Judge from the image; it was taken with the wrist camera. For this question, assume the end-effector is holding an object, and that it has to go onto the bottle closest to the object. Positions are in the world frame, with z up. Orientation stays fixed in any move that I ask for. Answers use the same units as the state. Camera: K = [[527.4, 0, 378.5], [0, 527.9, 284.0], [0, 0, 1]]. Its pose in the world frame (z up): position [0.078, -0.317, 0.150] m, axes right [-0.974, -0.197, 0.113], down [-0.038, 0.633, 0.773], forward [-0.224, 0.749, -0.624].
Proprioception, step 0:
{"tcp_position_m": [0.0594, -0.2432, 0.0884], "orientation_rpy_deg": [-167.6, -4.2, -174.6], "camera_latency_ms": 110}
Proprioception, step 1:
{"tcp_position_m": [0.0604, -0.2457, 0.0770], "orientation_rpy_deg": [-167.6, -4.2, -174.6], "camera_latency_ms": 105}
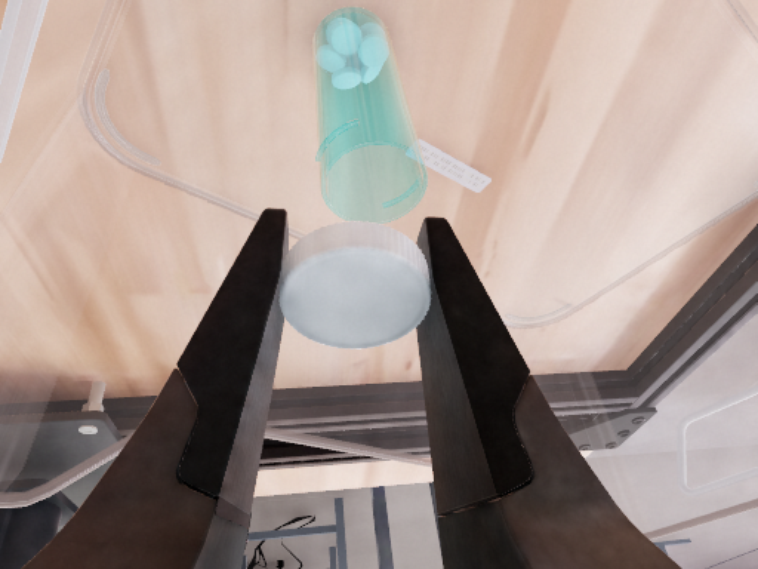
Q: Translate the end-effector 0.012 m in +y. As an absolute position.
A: [0.0604, -0.2337, 0.0770]

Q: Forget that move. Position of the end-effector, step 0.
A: [0.0594, -0.2432, 0.0884]

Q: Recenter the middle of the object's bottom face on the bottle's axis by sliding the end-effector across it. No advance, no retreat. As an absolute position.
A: [0.0541, -0.2464, 0.0770]
